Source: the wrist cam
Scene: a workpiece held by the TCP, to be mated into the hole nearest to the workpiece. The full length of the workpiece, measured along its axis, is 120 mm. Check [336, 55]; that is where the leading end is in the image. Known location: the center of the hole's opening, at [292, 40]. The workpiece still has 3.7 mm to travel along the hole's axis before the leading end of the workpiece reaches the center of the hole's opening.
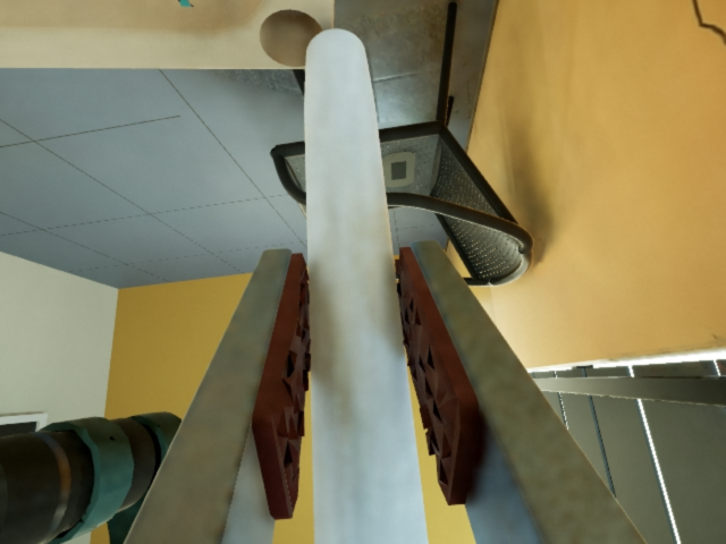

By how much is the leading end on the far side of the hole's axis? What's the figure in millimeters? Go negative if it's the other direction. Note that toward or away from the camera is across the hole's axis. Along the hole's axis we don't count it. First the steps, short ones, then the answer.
Leading end at [336, 55], hole at [292, 40]
Gap along the axis ≈ 3.7 mm
Pushed straight in, it lands at [335, 44]
Its miss has a component of 4.3 px further from the camera
Scale that way ≈ 3.42 px/mm
Offset = 4.3 / 3.42 = 1.3 mm
Final answer: 1.3

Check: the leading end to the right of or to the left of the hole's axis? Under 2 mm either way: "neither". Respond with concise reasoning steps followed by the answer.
Leading end at [336, 55], hole at [292, 40]
Gap along the axis ≈ 3.7 mm
Pushed straight in, it lands at [335, 44]
Its miss has a component of 42.3 px to the right
Scale that way ≈ 3.94 px/mm
Offset = 42.3 / 3.94 = 10.7 mm
Final answer: right

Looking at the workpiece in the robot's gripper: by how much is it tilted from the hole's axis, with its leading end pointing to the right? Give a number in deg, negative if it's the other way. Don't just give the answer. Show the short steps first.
Leading end at [336, 55]
50 mm back along its center line: [348, 230]
If it were straight, that would be at [349, 236]
The difference has a component of 1.5 px to the left
At about 4.68 px/mm, that's 1.5 / 4.68 = 0.3 mm
Its back end leans asin(0.3 / 50) = 0° that way
Final answer: 0
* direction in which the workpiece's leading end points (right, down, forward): [-0.08, -0.93, 0.35]
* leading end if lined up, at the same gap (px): [293, 51]
